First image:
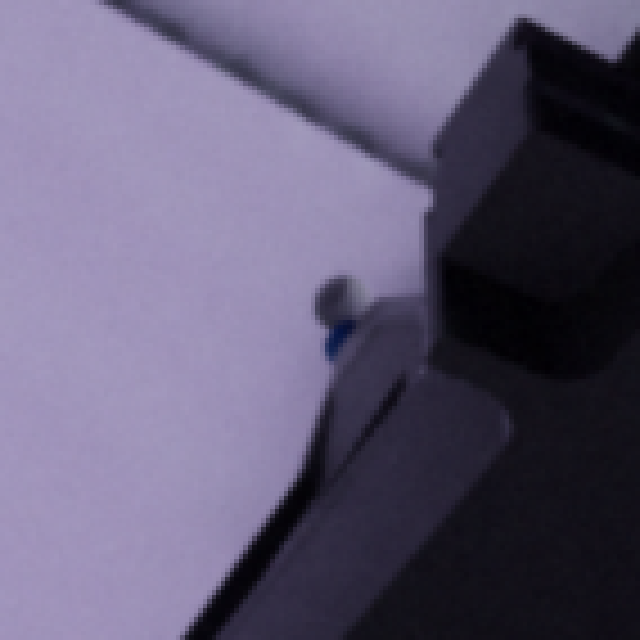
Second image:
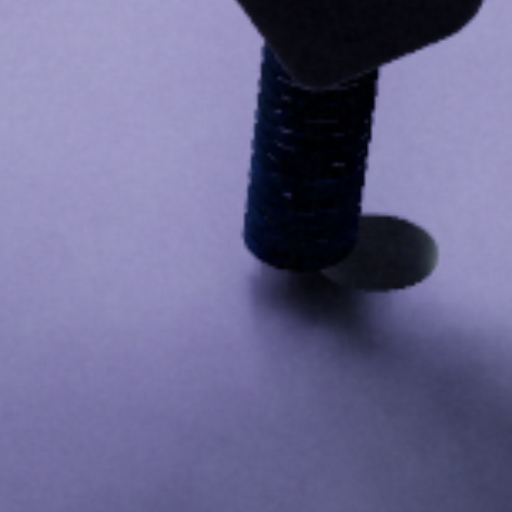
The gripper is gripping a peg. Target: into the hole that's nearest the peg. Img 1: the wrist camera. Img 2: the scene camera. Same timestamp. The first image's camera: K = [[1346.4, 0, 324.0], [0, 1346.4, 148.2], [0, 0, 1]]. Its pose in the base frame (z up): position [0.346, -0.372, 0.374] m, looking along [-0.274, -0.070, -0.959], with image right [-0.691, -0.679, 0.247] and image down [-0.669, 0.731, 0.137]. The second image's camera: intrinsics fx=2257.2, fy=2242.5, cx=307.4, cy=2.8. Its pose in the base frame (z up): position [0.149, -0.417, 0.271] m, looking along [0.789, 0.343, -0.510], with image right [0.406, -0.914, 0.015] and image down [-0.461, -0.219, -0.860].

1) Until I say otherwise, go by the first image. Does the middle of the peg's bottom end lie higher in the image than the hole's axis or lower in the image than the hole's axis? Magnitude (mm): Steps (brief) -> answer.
Leading end at [347, 344], hole at [343, 304]
Gap along the axis ≈ 2.5 mm
Pushed straight in, it lands at [343, 339]
Its miss has a component of 35.4 px toward the bottom of the picture
Scale that way ≈ 6.12 px/mm
Offset = 35.4 / 6.12 = 5.8 mm
Answer: Lower, 5.8 mm

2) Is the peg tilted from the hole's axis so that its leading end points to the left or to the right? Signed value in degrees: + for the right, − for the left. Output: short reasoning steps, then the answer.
Leading end at [347, 344]
10 mm back along its center line: [368, 358]
If it were straight, that would be at [365, 362]
The difference has a component of 3.3 px to the right
At about 6.42 px/mm, that's 3.3 / 6.42 = 0.5 mm
Its rear end leans asin(0.5 / 10) = 3° that way, so its leading end points to the left
Answer: -3

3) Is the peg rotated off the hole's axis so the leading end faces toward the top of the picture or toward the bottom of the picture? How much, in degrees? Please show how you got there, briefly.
Leading end at [347, 344]
10 mm back along its center line: [368, 358]
If it were straight, that would be at [365, 362]
The difference has a component of 4.4 px toward the top of the picture
At about 6.44 px/mm, that's 4.4 / 6.44 = 0.7 mm
Its rear end leans asin(0.7 / 10) = 4° that way, so its leading end points toward the bottom of the picture
Answer: Down, 4°
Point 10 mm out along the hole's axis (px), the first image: [360, 321]
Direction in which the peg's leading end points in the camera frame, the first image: [-0.30, -0.07, 0.95]
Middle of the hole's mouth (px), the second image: [375, 251]
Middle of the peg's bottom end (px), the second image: [299, 239]
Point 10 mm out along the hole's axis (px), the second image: [379, 134]
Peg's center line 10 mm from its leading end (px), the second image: [313, 122]
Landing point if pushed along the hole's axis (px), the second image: [298, 267]
